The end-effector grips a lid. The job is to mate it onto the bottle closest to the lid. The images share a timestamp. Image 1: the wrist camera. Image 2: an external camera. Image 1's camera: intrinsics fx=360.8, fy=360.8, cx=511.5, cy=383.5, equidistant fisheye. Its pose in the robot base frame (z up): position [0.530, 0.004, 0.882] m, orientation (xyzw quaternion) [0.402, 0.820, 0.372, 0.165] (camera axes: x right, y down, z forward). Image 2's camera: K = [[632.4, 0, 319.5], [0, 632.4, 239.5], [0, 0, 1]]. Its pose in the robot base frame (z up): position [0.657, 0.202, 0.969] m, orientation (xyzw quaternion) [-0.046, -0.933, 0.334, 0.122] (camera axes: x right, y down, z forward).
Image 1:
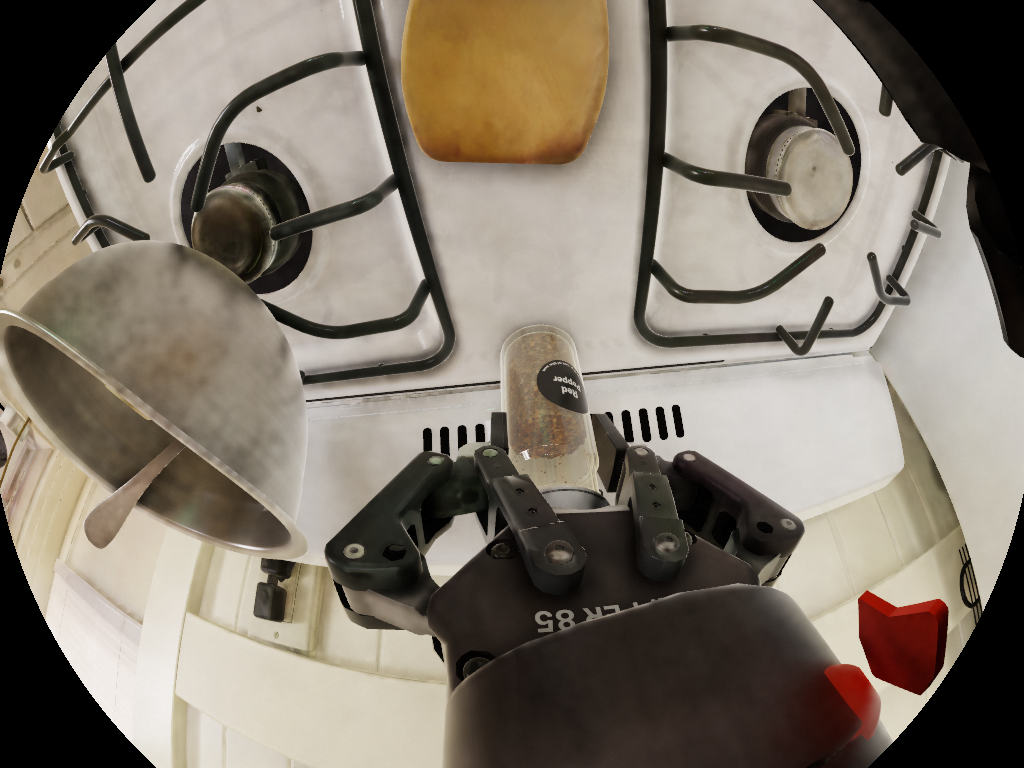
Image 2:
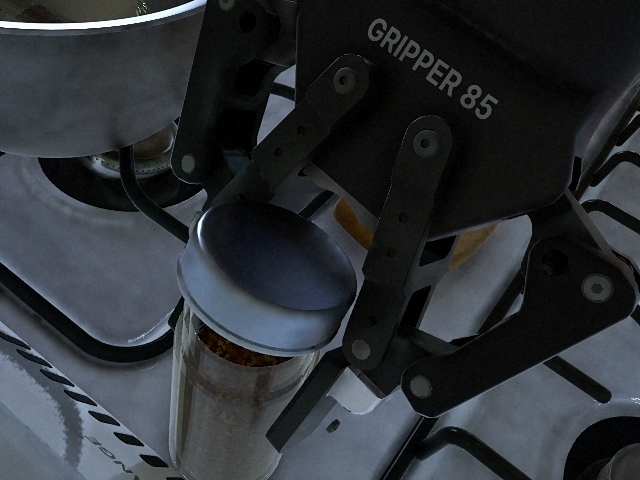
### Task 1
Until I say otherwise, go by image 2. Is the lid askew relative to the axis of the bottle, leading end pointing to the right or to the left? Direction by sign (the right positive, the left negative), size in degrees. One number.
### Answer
-12
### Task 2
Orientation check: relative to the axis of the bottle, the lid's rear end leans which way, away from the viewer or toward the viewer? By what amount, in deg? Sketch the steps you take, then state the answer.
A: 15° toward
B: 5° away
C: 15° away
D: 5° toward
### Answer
Leading end at (260, 290)
10 mm back along its center line: (275, 262)
If it were straight, that would be at (265, 267)
The difference has a component of 8.1 px away from the viewer
At about 3.09 px/mm, that's 8.1 / 3.09 = 2.6 mm
Its rear end leans asin(2.6 / 10) = 15° that way, so its leading end points toward the viewer
So: C
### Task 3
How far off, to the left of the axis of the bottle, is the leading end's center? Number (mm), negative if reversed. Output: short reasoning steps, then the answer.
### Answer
Leading end at (260, 290), bottle at (255, 309)
Gap along the axis ≈ 9.5 mm
Pushed straight on, it lands at (256, 310)
Its miss has a component of 1.3 px to the right
Scale that way ≈ 3.63 px/mm
Offset = 1.3 / 3.63 = 0.4 mm
So: -0.4
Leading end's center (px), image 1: (557, 523)
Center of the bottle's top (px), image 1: (553, 502)
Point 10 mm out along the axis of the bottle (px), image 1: (555, 524)
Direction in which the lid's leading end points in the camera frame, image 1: [-0.04, -0.48, 0.88]
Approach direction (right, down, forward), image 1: [-0.03, -0.74, 0.67]
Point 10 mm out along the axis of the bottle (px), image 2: (259, 288)
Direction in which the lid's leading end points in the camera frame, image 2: [-0.41, 0.75, 0.52]
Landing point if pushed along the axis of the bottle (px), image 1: (555, 502)
